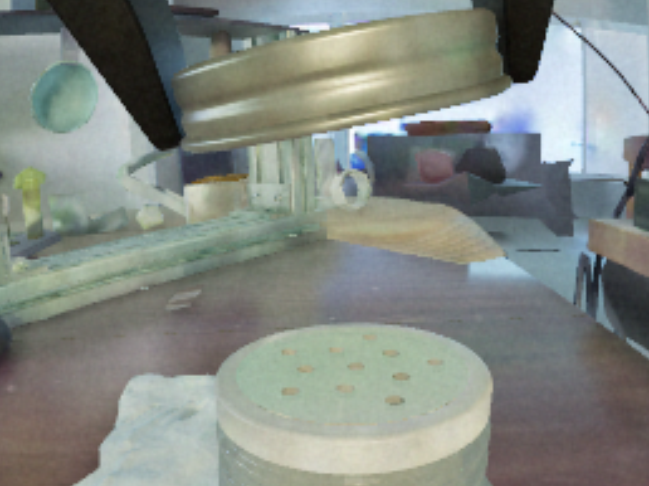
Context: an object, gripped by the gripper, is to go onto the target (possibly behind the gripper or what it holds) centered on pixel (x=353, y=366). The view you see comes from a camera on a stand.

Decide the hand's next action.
Swing the object's top 10° to the right and 8° further from the camera, pivoting on its lower end. Shift the object 5.0 mm nearer to the camera. Then push it straight on.
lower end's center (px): [346, 110]
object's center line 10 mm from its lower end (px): [330, 39]
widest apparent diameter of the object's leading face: 337 px
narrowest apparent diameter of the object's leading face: 36 px
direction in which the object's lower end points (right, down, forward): [0.21, 0.86, 0.46]
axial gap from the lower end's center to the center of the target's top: 34.9 mm
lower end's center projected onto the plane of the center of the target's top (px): [351, 352]
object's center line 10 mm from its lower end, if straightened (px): [344, 38]
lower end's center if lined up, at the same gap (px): [348, 109]
